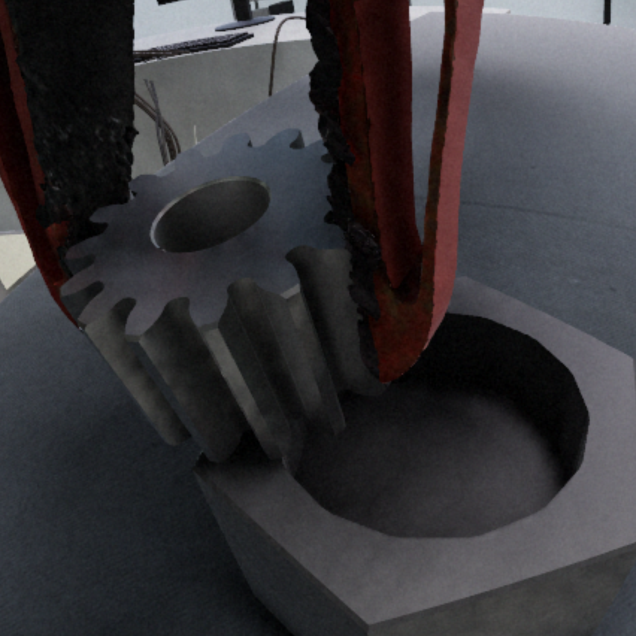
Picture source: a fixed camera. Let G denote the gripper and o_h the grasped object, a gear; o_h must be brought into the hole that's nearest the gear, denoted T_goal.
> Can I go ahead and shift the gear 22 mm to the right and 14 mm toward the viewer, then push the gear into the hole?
Not yet. Swing the gear's top 5° to the right and 8° away from the viewer, pivoting on its bottom. Then make that move, and slide it straight in.

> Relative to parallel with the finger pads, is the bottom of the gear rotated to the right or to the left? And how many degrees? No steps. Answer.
0°

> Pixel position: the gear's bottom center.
[266, 344]

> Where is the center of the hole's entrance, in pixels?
[431, 404]

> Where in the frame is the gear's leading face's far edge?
[262, 260]

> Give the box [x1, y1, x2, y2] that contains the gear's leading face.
[141, 255, 404, 463]

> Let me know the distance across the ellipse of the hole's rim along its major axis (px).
311

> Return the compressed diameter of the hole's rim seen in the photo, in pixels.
226

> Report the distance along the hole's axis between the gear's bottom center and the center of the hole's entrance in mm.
4 mm

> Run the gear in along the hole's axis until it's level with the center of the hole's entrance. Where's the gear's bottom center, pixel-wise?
[271, 364]

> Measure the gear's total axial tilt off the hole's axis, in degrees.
10
